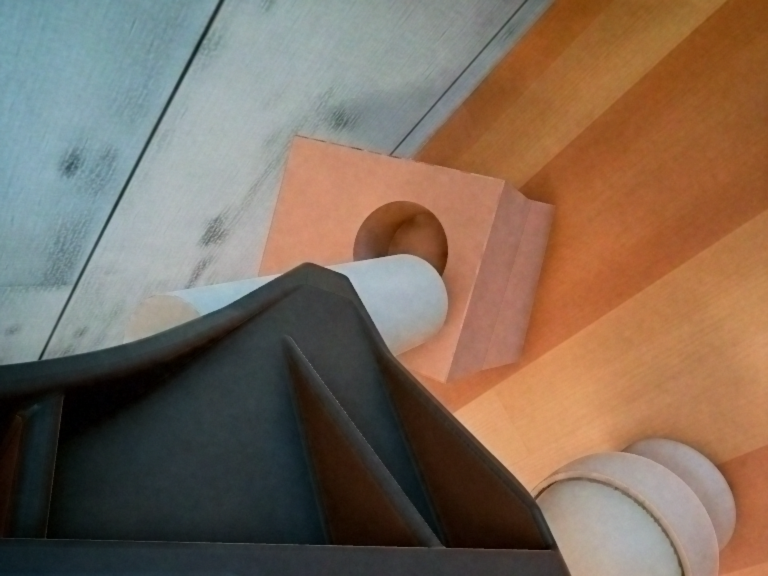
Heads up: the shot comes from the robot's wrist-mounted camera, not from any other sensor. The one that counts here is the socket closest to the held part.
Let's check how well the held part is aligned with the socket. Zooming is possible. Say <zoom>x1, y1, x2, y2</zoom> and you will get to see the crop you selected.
<zoom>250, 160, 600, 510</zoom>
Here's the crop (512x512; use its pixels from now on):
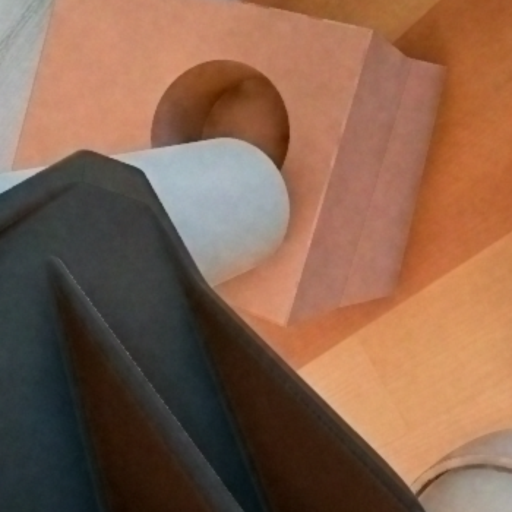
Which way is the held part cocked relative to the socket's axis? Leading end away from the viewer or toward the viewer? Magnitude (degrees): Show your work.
Leading end at (228, 204)
20 mm back along its center line: (179, 220)
If it were straight, that would be at (188, 204)
The difference has a component of 8.0 px away from the viewer
At about 4.68 px/mm, that's 8.0 / 4.68 = 1.7 mm
Its rear end leans asin(1.7 / 20) = 5° that way, so its leading end points toward the viewer
So: 5 degrees toward
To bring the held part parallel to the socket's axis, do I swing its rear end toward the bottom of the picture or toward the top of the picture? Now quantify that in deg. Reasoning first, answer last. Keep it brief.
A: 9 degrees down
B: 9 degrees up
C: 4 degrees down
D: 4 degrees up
Leading end at (228, 204)
20 mm back along its center line: (179, 220)
If it were straight, that would be at (188, 204)
The difference has a component of 17.0 px toward the bottom of the picture
At about 5.18 px/mm, that's 17.0 / 5.18 = 3.3 mm
Its rear end leans asin(3.3 / 20) = 9° that way, so its leading end points toward the top of the picture
So: B
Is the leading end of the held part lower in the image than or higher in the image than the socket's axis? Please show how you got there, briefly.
Leading end at (228, 204), socket at (217, 135)
Gap along the axis ≈ 2.8 mm
Pushed straight in, it lands at (233, 204)
Its miss has a component of 67.7 px toward the bottom of the picture
Scale that way ≈ 4.6 px/mm
Offset = 67.7 / 4.6 = 14.7 mm
So: Lower
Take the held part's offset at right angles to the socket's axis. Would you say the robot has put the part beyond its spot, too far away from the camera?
No
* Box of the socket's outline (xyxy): [150, 59, 289, 210]
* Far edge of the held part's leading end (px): (171, 196)
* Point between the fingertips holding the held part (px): (52, 229)
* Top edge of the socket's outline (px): (226, 59)
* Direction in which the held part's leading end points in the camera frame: [0.51, -0.13, 0.85]
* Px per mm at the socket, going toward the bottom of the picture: 4.6
